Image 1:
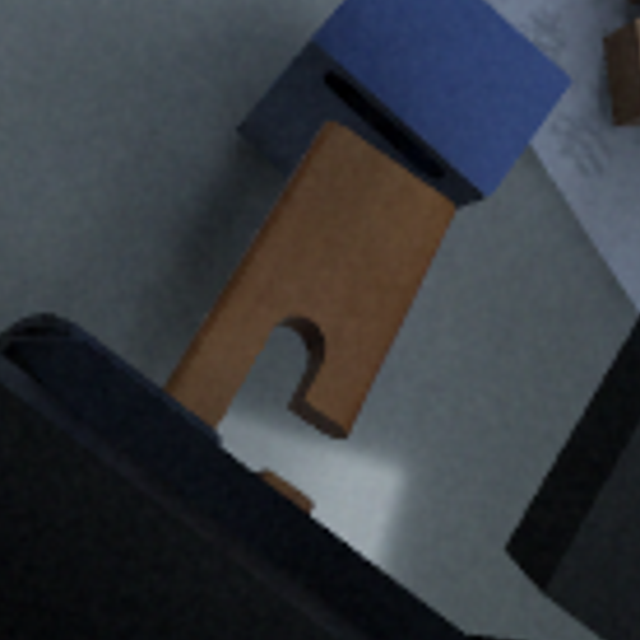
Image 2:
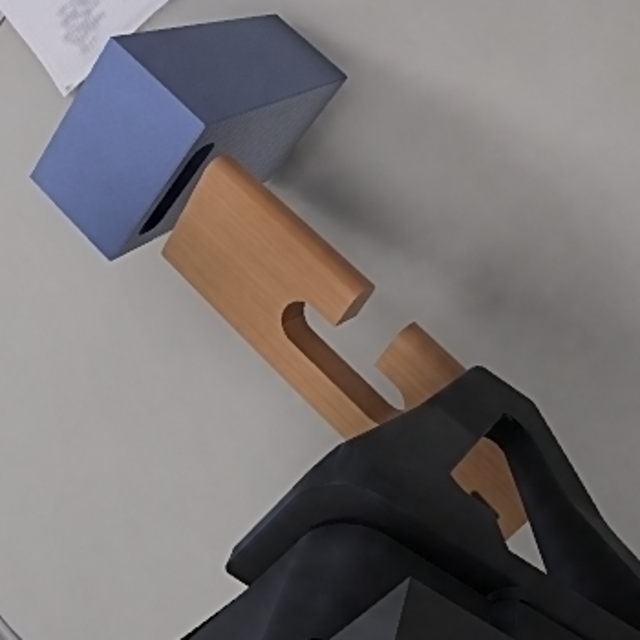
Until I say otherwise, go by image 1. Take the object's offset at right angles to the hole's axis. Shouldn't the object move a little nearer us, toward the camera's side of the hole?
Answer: No

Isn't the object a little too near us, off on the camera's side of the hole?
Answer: Yes

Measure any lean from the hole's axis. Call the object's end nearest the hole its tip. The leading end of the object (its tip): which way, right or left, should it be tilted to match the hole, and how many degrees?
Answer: Right, 8.3°

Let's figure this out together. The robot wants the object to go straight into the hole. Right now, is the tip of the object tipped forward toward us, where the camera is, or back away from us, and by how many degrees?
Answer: Back away from us, 9.5 degrees.

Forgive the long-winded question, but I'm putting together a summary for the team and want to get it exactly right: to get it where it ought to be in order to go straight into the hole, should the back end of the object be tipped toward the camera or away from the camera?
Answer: Away

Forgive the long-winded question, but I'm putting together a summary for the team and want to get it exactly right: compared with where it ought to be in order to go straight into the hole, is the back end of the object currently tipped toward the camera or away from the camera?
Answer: Toward

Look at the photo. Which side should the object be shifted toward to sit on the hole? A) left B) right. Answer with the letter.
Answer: A

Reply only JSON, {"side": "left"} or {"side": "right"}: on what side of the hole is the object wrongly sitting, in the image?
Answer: {"side": "right"}

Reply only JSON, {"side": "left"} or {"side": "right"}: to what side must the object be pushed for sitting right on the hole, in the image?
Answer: {"side": "left"}
